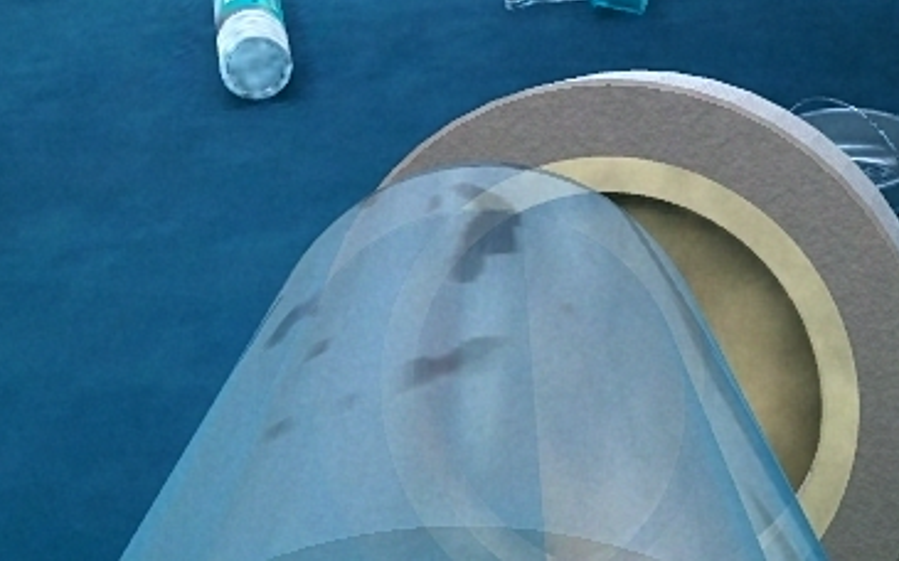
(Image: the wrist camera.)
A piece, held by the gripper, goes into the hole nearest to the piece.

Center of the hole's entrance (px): [611, 398]
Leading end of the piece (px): [485, 376]
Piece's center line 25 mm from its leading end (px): [484, 423]
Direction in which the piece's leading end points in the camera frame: [0.00, -0.08, 1.00]
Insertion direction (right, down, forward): [0.24, -0.04, 0.97]
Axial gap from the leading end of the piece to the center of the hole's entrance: 3.31 cm
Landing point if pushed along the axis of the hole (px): [534, 335]
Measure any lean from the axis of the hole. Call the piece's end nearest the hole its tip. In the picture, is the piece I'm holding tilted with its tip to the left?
Yes
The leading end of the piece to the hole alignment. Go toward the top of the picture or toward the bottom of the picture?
Down
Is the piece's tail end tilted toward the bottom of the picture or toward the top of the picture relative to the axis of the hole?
Down
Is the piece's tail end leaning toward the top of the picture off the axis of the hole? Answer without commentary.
No
